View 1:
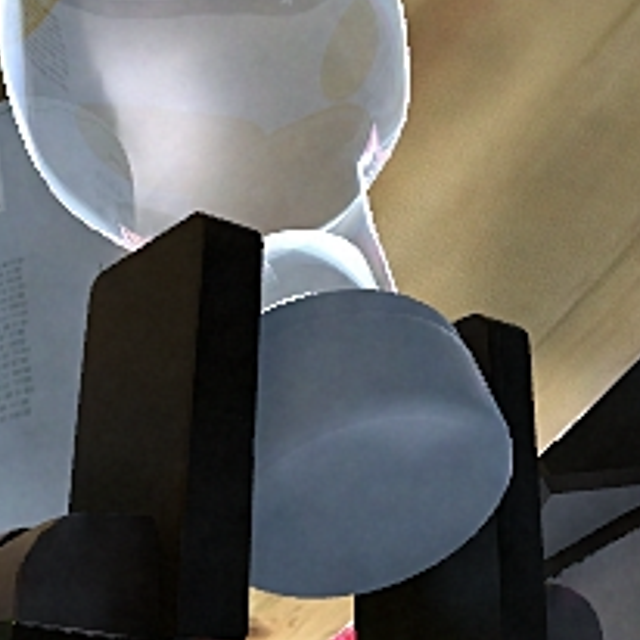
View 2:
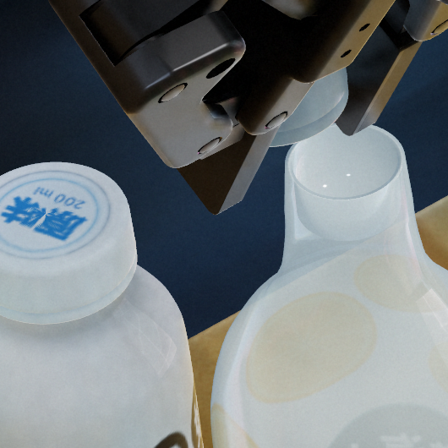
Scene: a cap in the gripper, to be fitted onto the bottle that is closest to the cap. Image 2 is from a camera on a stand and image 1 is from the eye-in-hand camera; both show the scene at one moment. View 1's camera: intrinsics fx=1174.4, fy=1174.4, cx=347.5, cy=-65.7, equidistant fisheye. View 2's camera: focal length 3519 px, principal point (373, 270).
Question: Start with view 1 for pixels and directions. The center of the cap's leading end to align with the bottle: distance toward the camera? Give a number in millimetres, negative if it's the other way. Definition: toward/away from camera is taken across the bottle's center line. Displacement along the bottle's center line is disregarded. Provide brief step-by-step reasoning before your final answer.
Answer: View 1: leading end at (322, 400), bottle at (311, 363)
View 2: leading end at (273, 100), bottle at (345, 161)
Let g be the gap along the axis, d the offset away from view 1's camera, and s the offset to the right in view 1
s ≈ -0.2 mm
In view 1 it looks 4.0 mm out along the axis: 0.75 g + 0.66 d = 4.0
In view 2 it looks -13.1 mm across the axis (right is positive): 1.0 d + 0.1 s = -13.1
Solving: g = 16.8 mm, d = -13.1 mm
Answer: -13.1
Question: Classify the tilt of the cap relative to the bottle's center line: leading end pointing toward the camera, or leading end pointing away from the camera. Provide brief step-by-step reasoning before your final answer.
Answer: Leading end at (322, 400)
10 mm back along its center line: (352, 473)
If it were straight, that would be at (349, 476)
The difference has a component of 1.8 px toward the camera
At about 6.1 px/mm, that's 1.8 / 6.1 = 0.3 mm
Its back end leans asin(0.3 / 10) = 2° that way, so its leading end points away from the camera
Answer: away
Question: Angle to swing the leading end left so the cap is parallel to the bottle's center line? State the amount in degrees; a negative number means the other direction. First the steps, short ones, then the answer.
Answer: Leading end at (322, 400)
10 mm back along its center line: (352, 473)
If it were straight, that would be at (349, 476)
The difference has a component of 3.3 px right
At about 10.73 px/mm, that's 3.3 / 10.73 = 0.3 mm
Its back end leans asin(0.3 / 10) = 2° that way, so its leading end points left
Answer: -2
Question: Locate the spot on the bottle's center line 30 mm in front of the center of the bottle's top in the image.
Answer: (386, 567)
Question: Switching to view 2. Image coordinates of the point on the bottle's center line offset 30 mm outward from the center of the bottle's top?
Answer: (335, 47)
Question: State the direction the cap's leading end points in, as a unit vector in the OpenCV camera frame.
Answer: [0.09, 0.75, 0.66]
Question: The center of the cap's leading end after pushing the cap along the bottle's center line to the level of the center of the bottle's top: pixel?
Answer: (280, 163)
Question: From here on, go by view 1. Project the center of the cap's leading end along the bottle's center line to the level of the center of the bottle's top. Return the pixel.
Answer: (283, 289)
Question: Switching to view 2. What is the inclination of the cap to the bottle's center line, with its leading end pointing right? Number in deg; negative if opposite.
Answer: 1
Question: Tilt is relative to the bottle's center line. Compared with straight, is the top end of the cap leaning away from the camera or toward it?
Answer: Away
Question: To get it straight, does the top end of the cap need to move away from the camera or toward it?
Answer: Toward
